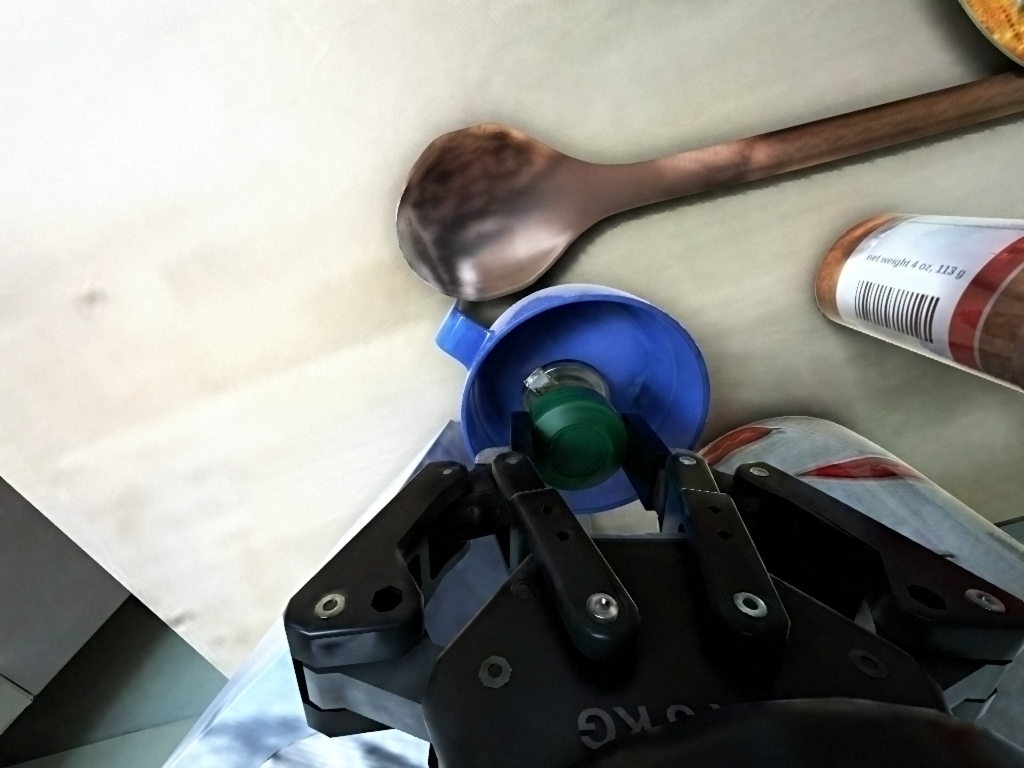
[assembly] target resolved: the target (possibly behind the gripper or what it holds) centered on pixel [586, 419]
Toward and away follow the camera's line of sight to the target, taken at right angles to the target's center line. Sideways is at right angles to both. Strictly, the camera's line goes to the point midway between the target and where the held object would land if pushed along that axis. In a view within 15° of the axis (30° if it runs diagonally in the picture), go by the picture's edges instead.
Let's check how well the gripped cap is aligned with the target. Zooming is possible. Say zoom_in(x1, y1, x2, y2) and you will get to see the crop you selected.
zoom_in(280, 100, 790, 610)
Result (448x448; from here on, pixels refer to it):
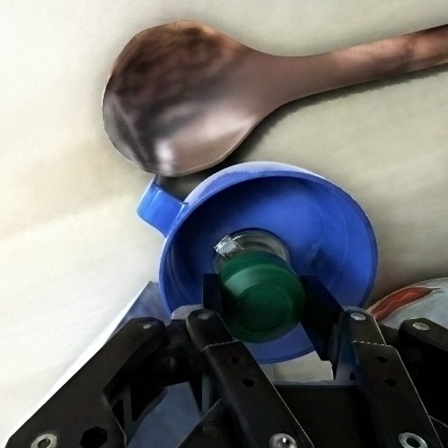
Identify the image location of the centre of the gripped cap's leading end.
x=255, y=288
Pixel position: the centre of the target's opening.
x=268, y=280
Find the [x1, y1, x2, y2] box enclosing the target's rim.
[163, 176, 373, 361]
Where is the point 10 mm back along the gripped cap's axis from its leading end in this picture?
x=258, y=299
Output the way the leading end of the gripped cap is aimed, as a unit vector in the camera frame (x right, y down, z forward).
[-0.03, -0.38, 0.92]
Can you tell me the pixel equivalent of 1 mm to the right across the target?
2.1
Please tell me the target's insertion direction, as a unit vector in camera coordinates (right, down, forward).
[-0.04, -0.42, 0.91]
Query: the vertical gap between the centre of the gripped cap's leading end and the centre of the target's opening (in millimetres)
2.8
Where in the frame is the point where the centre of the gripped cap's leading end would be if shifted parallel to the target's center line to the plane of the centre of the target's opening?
x=254, y=285
